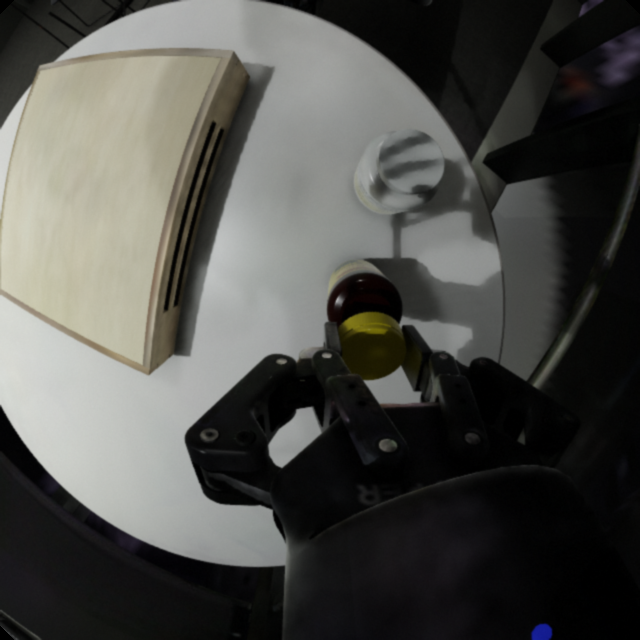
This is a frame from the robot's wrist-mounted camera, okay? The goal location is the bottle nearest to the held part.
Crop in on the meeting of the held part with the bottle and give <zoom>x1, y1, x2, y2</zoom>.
<zoom>310, 270, 450, 410</zoom>
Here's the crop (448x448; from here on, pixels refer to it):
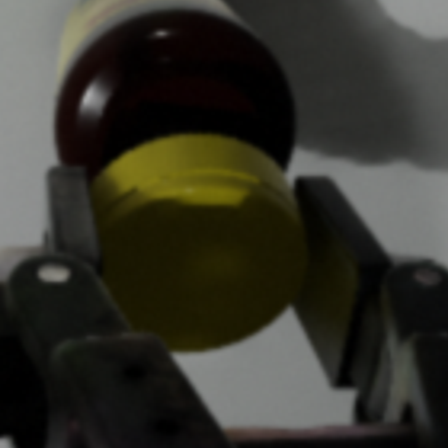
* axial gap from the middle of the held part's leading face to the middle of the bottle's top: 8.9 mm

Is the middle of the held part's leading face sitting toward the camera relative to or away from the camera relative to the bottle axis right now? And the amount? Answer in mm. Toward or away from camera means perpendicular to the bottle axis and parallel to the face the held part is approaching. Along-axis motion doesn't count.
8.3 mm away

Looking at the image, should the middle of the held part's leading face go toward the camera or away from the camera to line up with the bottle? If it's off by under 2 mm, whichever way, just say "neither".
toward
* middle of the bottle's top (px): x=187, y=160
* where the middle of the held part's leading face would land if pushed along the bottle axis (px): x=181, y=206

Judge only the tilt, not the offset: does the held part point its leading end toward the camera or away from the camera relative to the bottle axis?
toward
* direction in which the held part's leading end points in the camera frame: [-0.01, -0.60, 0.80]
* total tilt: 20 deg
